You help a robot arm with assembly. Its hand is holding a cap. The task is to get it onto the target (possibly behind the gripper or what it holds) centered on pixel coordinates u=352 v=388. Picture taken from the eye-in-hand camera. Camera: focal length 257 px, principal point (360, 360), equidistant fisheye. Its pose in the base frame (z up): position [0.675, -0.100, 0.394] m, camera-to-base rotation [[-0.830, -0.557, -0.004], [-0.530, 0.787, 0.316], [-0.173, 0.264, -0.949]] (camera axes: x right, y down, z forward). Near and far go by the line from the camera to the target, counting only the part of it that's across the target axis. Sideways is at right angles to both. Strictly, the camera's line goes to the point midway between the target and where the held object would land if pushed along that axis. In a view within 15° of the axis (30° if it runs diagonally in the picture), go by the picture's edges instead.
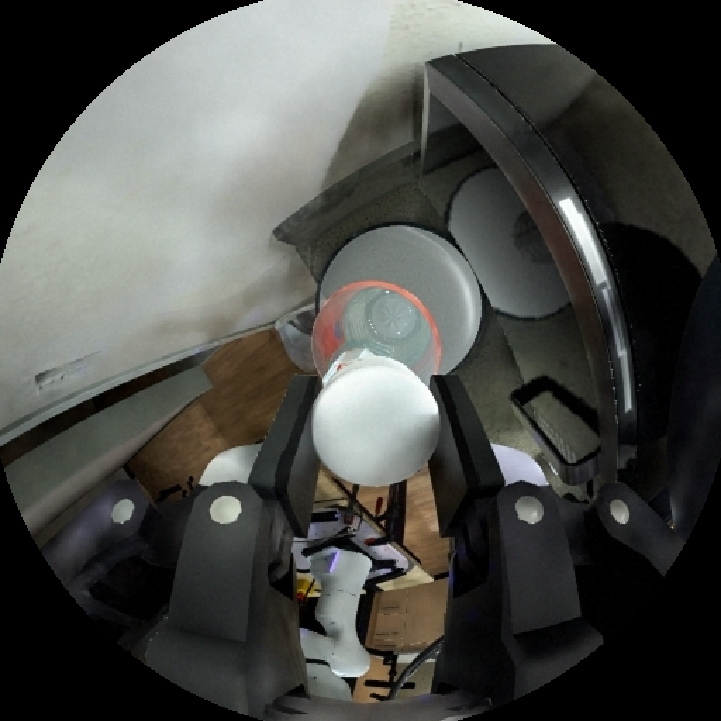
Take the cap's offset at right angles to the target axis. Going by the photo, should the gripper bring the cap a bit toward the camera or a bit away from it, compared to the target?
A bit away from the camera, 8.7 mm.

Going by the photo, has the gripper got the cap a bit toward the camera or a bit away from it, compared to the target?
A bit toward the camera, 8.7 mm.

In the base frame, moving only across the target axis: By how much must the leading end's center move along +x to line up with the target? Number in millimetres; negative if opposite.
7.4
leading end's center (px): (373, 407)
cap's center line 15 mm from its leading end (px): (374, 424)

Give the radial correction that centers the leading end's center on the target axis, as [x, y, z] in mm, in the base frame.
[7.4, 10.4, 0.0]

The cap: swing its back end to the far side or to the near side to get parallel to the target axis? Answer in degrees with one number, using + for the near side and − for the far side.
-12

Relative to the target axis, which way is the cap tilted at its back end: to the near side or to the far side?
near side
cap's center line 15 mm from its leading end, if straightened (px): (366, 434)
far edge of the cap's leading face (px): (354, 451)

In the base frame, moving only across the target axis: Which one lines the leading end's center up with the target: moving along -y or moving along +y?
+y
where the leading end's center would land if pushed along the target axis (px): (382, 378)
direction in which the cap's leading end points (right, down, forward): [0.04, -0.09, 0.99]

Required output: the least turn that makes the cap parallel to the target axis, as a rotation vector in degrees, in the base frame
[-13, 1, 0]
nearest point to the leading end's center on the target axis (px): (335, 418)
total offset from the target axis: 12.8 mm
